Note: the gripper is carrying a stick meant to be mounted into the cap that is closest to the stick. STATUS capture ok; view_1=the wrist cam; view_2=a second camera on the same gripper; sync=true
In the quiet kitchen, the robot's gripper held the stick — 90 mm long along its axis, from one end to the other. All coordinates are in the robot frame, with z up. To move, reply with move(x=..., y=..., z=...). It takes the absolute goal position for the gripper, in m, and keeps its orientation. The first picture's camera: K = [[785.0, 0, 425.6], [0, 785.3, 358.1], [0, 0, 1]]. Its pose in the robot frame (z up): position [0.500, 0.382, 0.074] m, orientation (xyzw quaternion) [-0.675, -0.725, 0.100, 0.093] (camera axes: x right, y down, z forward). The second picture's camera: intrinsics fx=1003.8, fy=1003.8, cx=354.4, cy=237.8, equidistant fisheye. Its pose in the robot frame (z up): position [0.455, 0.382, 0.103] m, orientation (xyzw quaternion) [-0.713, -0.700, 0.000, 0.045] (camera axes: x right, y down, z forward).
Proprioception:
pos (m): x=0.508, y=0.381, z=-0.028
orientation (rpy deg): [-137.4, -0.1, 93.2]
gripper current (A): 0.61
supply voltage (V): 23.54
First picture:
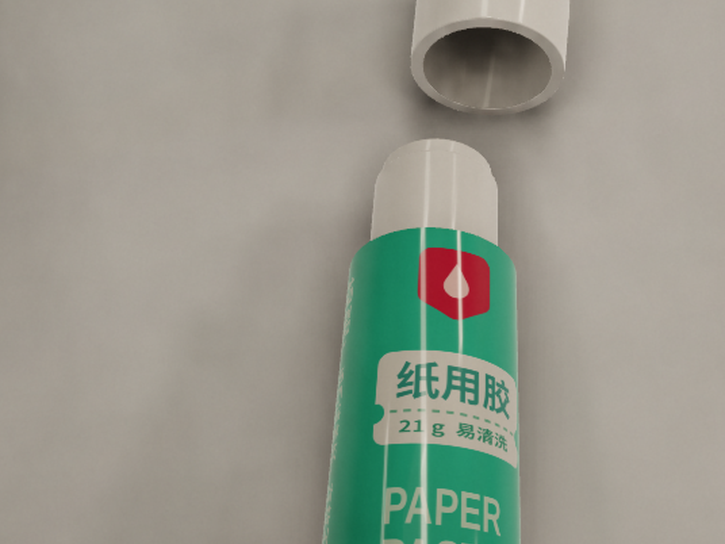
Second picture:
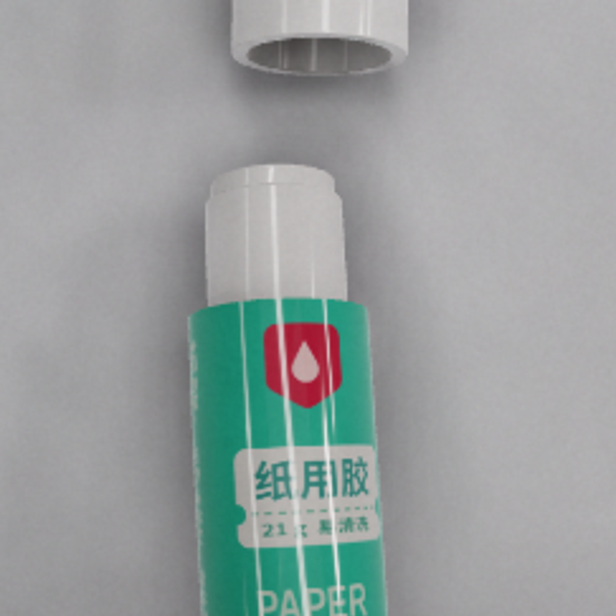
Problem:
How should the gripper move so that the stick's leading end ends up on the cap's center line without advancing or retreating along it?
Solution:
move(x=0.508, y=0.387, z=-0.025)

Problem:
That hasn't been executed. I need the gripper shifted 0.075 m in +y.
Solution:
move(x=0.508, y=0.456, z=-0.028)

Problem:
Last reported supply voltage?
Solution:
23.54 V
